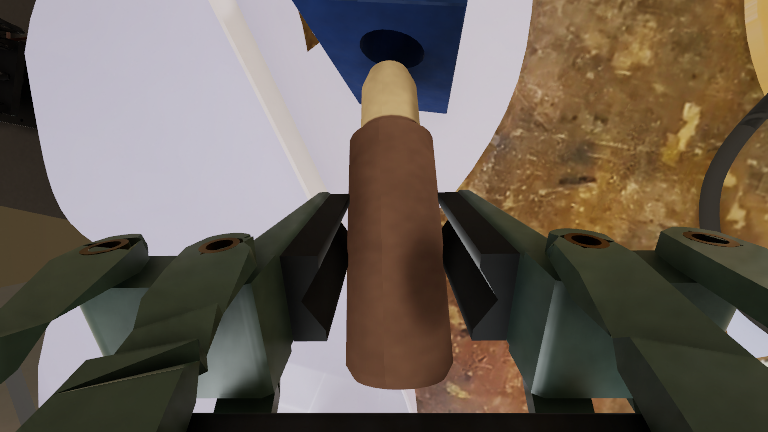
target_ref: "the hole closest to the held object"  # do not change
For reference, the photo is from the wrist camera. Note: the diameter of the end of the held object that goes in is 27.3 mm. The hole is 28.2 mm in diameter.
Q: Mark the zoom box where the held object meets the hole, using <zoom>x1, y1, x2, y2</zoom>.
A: <zoom>180, 0, 580, 400</zoom>
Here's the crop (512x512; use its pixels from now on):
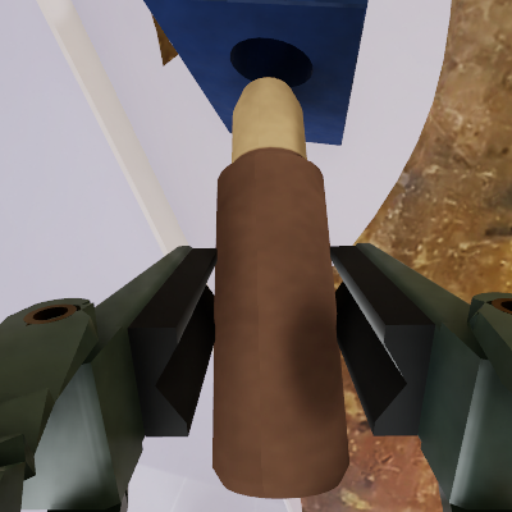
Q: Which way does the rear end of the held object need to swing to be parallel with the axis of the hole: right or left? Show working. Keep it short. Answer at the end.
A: Leading end at (266, 96)
50 mm back along its center line: (271, 228)
If it were straight, that would be at (243, 238)
The difference has a component of 24.8 px right
At about 3.0 px/mm, that's 24.8 / 3.0 = 8.3 mm
Its rear end leans asin(8.3 / 50) = 10° that way, so its leading end points left
Answer: left
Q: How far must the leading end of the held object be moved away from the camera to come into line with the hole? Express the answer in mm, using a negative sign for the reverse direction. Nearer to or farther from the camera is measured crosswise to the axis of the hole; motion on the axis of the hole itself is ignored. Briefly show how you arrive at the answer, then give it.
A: Leading end at (266, 96), hole at (271, 65)
Gap along the axis ≈ 8.5 mm
Pushed straight in, it lands at (270, 71)
Its miss has a component of 5.8 px away from the camera
Scale that way ≈ 1.61 px/mm
Offset = 5.8 / 1.61 = 3.6 mm
Answer: -3.6
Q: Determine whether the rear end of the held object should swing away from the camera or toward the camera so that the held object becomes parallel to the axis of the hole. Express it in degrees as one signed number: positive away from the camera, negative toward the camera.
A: 20
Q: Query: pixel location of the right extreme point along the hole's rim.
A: (312, 74)
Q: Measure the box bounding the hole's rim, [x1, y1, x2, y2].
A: [229, 37, 313, 88]
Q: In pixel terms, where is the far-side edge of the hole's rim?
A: (267, 86)
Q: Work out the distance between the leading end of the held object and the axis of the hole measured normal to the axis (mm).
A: 3.6 mm
